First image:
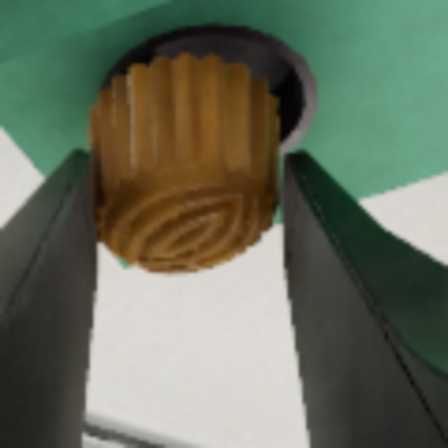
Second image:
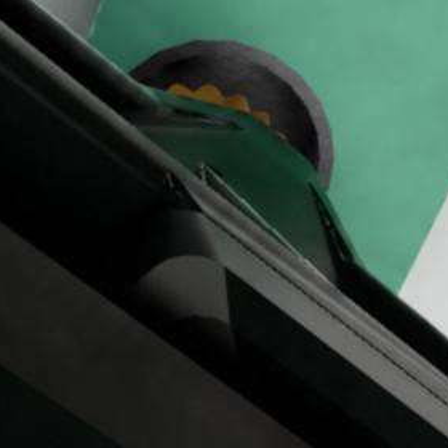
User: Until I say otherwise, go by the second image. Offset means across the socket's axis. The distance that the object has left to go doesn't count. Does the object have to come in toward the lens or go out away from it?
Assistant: in
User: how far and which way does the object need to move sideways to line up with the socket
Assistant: 2 mm right
